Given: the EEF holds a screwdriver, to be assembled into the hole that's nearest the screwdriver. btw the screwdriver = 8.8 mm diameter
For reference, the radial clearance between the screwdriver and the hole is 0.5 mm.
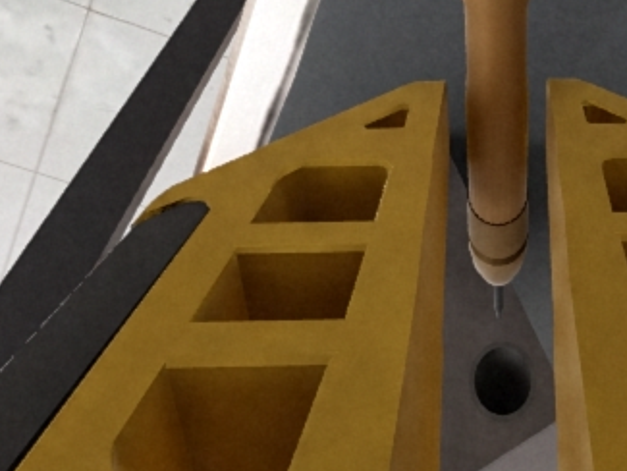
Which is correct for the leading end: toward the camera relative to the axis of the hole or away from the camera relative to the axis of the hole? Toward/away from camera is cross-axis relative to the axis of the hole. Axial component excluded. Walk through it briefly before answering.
Leading end at (499, 317), hole at (502, 379)
Gap along the axis ≈ 14.6 mm
Pushed straight in, it lands at (499, 375)
Its miss has a component of 4.2 px away from the camera
Scale that way ≈ 6.98 px/mm
Offset = 4.2 / 6.98 = 0.6 mm
Answer: away

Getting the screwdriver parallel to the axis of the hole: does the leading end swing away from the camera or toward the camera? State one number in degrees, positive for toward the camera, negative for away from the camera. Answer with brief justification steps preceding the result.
Leading end at (499, 317)
50 mm back along its center line: (497, 113)
If it were straight, that would be at (495, 71)
The difference has a component of 39.0 px toward the camera
At about 5.77 px/mm, that's 39.0 / 5.77 = 6.8 mm
Its tail end leans asin(6.8 / 50) = 8° that way, so its leading end points away from the camera
Answer: 8

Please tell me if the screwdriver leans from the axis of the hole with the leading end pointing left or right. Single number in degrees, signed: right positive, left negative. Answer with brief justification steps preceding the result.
Leading end at (499, 317)
50 mm back along its center line: (497, 113)
If it were straight, that would be at (495, 71)
The difference has a component of 1.3 px right
At about 7.44 px/mm, that's 1.3 / 7.44 = 0.2 mm
Its tail end leans asin(0.2 / 50) = 0° that way
Answer: 0
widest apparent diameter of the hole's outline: 68 px
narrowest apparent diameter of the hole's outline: 57 px
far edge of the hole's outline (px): (502, 347)
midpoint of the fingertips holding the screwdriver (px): (497, 103)
